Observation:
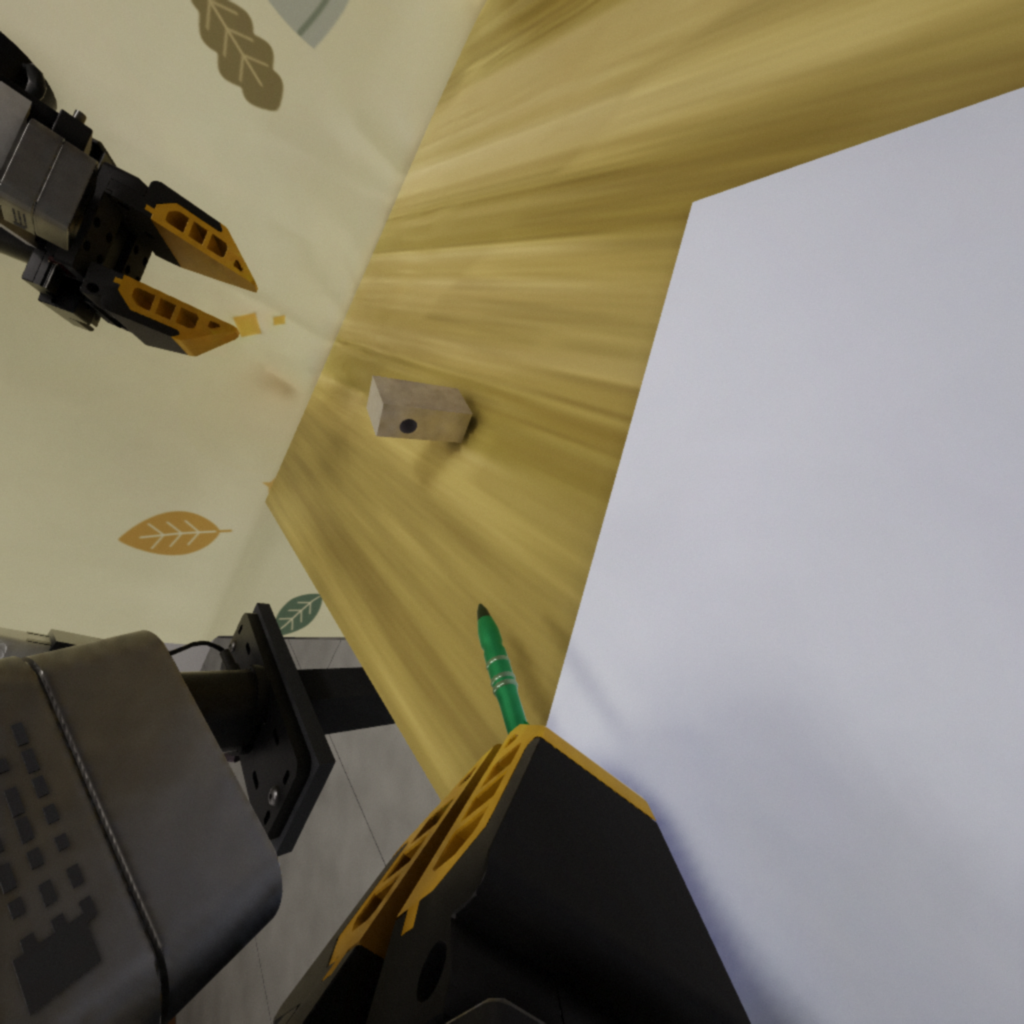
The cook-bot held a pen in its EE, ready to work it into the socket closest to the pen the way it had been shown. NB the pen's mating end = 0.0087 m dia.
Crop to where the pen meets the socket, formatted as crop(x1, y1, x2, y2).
crop(280, 330, 670, 720)
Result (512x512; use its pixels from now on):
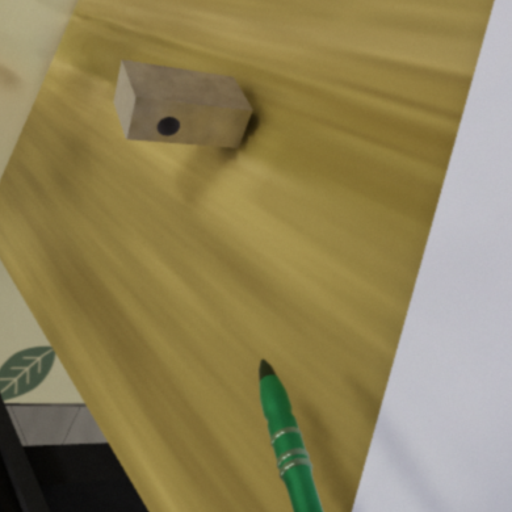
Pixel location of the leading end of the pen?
[262, 360]
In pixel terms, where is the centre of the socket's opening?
[168, 126]
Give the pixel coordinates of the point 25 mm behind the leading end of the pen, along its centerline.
[282, 424]
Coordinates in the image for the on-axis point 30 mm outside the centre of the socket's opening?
[186, 169]
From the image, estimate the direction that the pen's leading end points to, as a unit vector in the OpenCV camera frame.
[-0.29, -0.57, 0.77]
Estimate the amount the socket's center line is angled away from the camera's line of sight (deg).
38.3
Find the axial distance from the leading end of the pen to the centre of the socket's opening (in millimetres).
123
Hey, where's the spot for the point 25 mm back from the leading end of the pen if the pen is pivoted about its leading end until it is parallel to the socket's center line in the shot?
[291, 430]
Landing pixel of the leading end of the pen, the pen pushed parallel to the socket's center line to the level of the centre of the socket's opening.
[170, 135]
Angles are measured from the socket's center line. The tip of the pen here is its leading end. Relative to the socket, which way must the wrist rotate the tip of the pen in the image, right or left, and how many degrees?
Left, 4.1 degrees
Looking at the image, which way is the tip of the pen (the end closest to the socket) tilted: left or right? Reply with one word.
right
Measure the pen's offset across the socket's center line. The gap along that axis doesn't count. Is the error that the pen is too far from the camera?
Yes
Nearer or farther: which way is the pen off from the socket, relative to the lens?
Farther
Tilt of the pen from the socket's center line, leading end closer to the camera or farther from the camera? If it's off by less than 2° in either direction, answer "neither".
Farther
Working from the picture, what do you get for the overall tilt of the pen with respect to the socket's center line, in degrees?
15.1
